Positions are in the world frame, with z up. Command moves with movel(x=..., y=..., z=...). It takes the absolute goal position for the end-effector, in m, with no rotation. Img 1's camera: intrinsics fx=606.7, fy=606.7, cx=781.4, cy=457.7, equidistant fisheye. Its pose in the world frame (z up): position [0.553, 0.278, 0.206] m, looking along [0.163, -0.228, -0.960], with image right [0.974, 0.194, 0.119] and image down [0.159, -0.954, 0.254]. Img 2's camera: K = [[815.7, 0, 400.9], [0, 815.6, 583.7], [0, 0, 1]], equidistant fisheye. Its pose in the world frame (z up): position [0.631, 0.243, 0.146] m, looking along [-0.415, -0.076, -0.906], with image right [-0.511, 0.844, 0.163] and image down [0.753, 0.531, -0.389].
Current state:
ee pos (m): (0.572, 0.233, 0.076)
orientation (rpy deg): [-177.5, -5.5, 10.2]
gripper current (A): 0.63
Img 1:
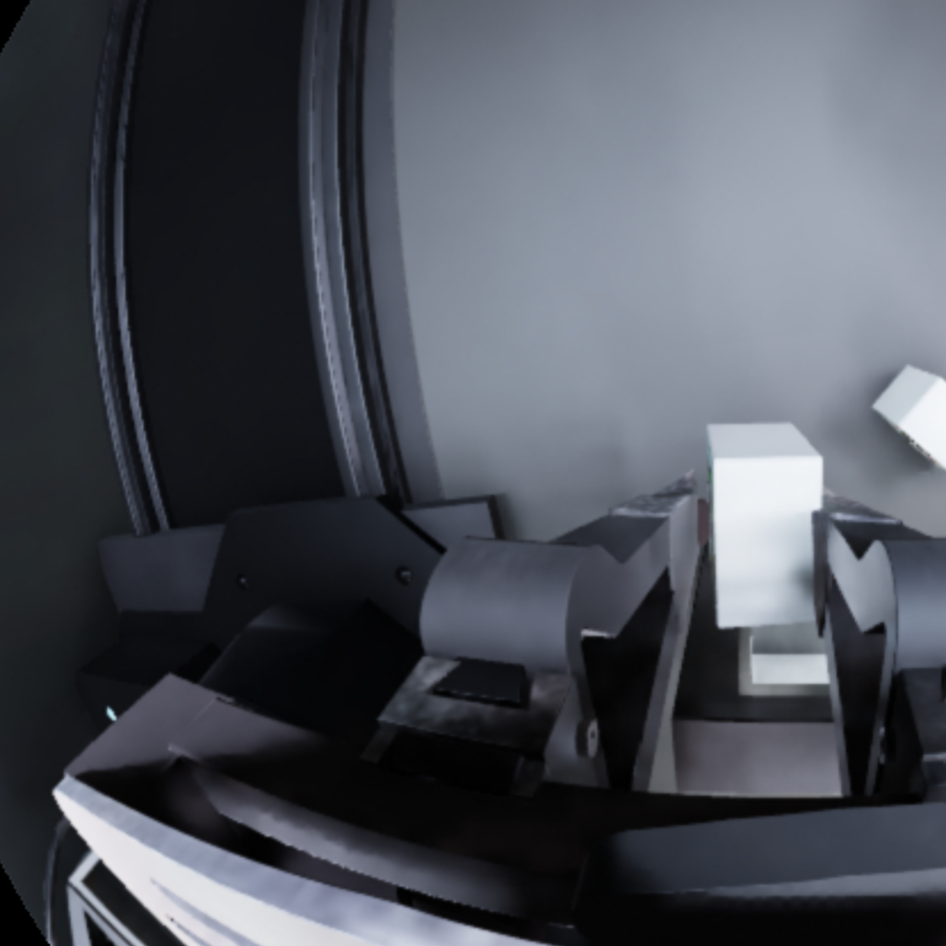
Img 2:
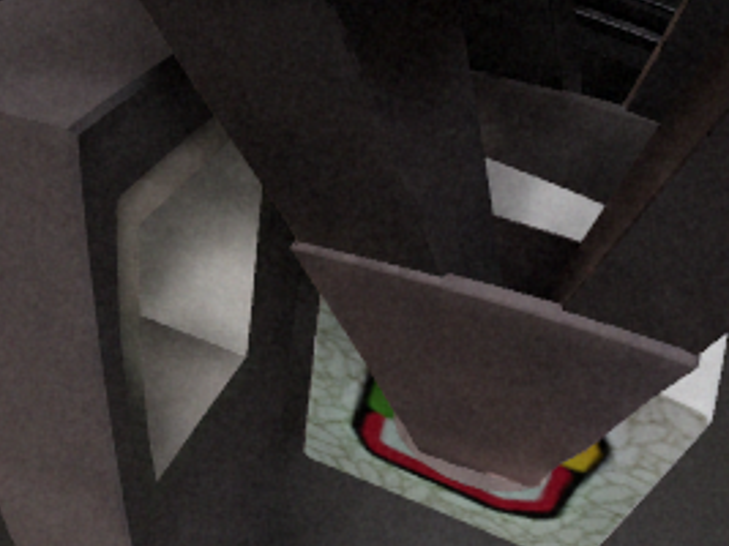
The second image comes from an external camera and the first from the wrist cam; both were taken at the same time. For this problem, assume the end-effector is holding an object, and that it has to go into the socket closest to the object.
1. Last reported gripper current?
0.63 A
